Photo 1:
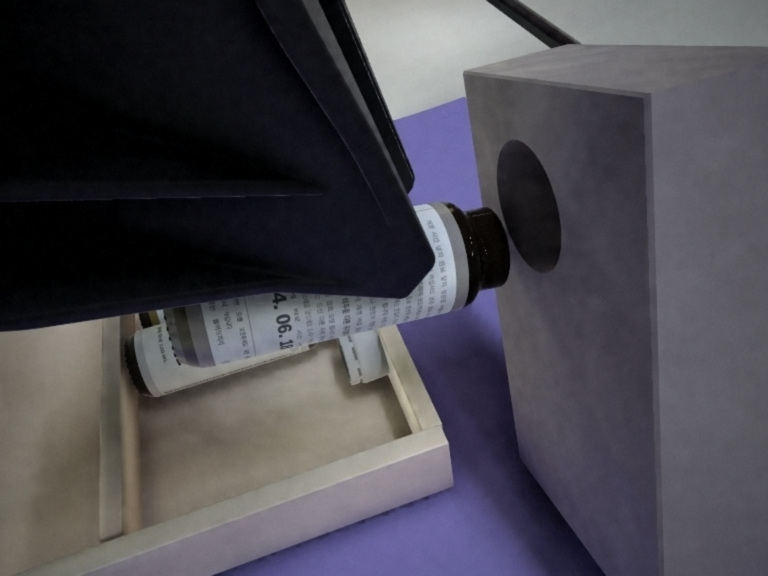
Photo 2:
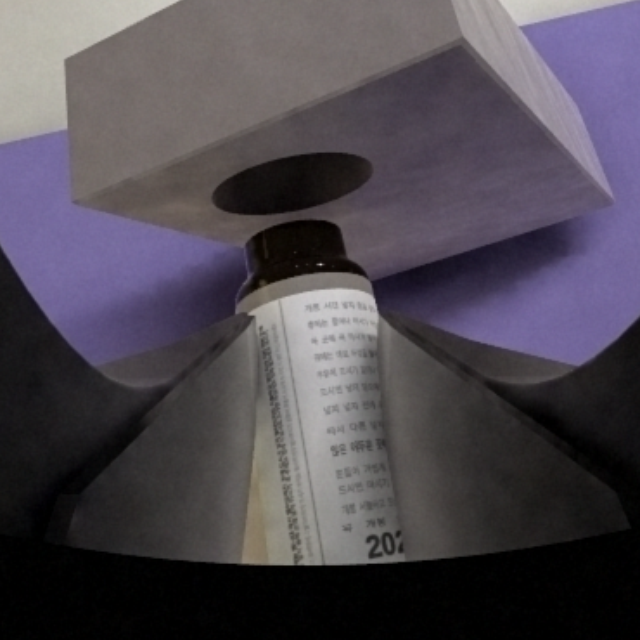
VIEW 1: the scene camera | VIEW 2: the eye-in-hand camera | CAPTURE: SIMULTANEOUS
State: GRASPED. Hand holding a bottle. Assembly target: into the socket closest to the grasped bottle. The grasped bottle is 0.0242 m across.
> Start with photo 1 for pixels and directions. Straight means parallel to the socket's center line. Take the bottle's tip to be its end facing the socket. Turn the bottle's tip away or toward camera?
toward
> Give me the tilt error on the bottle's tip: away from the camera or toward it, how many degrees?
Away from the camera, 6°
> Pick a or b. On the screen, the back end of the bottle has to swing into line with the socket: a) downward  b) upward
a
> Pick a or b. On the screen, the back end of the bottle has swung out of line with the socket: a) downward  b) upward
b
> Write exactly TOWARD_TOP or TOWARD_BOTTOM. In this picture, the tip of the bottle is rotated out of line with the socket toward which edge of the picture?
TOWARD_BOTTOM
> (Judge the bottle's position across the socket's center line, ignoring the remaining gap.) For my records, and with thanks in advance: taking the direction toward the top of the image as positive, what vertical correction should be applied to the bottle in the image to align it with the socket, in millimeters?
+6.0 mm
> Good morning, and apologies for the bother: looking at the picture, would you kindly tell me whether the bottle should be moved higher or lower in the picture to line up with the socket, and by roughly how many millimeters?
Higher, by 6.0 mm
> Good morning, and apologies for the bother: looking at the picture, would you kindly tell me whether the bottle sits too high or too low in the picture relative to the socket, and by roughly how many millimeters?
Too low, by 6.0 mm
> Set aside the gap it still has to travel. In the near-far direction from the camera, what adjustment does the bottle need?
Move it nearer the camera.
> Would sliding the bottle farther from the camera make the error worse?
Yes
